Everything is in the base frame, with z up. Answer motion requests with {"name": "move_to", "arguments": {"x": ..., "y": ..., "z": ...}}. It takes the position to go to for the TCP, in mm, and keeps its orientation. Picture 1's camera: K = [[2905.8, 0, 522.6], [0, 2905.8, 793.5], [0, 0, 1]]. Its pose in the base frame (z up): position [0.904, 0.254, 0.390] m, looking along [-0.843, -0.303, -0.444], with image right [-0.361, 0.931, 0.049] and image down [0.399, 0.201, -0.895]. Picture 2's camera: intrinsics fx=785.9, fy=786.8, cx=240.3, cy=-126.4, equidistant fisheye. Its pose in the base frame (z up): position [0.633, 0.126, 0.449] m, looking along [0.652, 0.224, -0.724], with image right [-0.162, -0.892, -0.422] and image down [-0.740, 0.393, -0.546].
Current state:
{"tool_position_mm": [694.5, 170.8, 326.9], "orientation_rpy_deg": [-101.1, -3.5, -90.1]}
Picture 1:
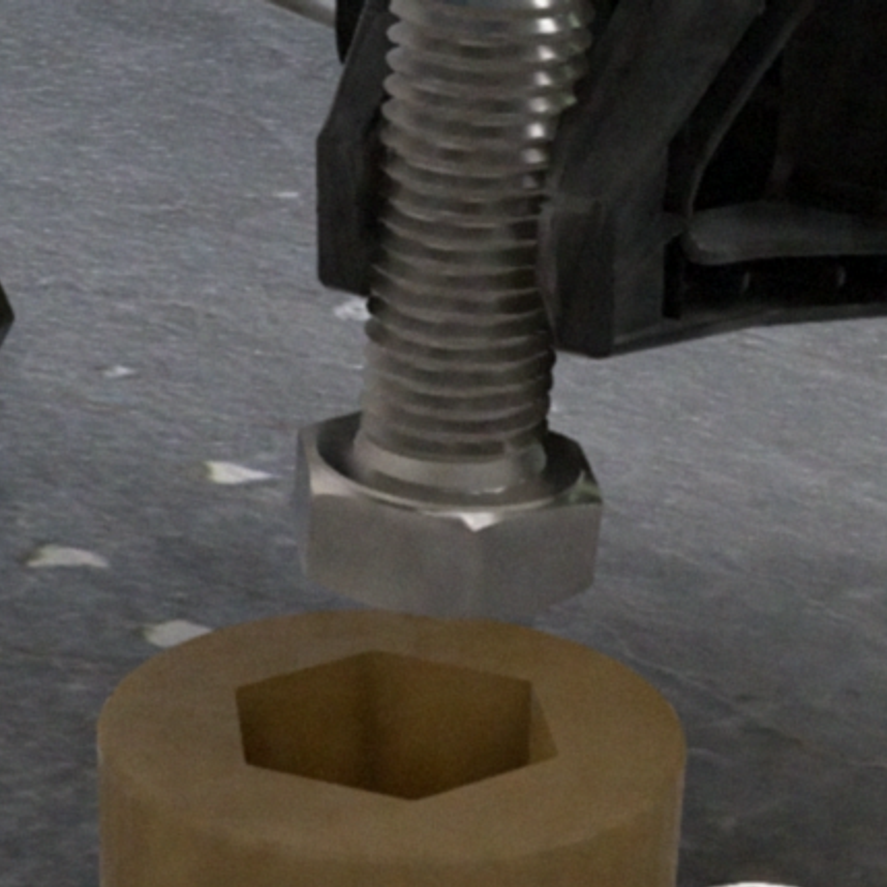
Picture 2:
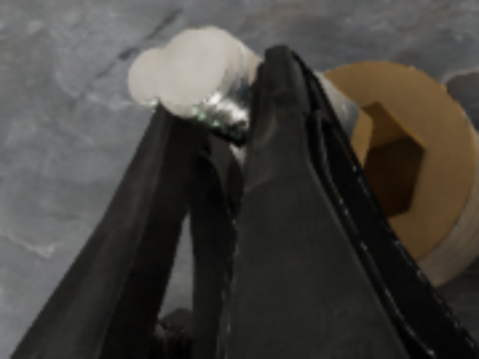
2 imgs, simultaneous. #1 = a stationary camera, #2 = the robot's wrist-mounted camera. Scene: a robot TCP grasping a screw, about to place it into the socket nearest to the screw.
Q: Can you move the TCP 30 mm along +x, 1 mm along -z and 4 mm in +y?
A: {"name": "move_to", "arguments": {"x": 724.5, "y": 174.8, "z": 325.9}}
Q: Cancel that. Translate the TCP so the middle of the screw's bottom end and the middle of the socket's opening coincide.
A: {"name": "move_to", "arguments": {"x": 692.4, "y": 166.2, "z": 310.3}}
